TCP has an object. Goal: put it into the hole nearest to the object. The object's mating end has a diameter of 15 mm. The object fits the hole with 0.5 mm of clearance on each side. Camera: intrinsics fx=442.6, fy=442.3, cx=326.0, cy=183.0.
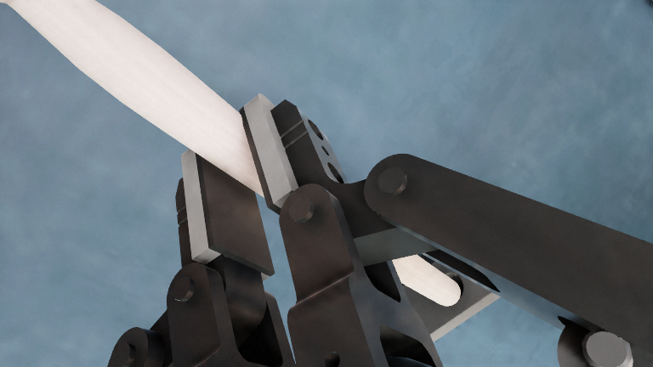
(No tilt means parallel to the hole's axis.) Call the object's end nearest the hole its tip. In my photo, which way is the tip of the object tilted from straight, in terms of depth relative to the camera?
Away from the camera

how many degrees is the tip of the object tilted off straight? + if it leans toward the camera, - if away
-5°

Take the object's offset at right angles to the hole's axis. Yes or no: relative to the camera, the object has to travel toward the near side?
No

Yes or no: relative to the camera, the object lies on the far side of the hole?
No

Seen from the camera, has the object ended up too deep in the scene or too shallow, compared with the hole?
Too shallow

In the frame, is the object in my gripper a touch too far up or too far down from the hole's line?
down

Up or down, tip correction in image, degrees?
Up 10°
